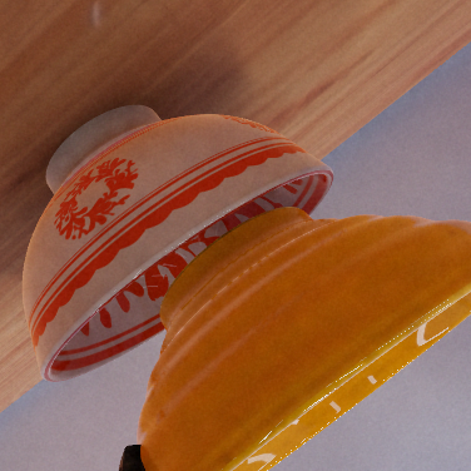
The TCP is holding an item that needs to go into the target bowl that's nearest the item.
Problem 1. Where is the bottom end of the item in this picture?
[236, 270]

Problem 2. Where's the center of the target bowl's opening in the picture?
[197, 282]

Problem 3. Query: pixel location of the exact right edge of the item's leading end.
[307, 217]

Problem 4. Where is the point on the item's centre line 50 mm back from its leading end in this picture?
[339, 406]

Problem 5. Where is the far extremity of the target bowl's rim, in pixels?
[213, 296]

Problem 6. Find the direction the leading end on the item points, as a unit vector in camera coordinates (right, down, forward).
[-0.56, -0.74, 0.39]

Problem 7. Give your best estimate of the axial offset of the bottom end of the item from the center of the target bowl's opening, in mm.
6.7 mm

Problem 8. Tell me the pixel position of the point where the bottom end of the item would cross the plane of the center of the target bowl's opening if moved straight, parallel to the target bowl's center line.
[223, 253]

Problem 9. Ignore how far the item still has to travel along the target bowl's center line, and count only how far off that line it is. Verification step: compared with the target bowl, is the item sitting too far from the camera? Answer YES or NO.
NO

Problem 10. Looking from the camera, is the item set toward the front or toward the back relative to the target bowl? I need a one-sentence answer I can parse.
It is set toward the front.

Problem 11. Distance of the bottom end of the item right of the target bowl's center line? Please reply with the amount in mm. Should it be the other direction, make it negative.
12.3

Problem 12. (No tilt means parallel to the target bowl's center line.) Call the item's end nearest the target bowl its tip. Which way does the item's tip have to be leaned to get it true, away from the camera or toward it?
Toward
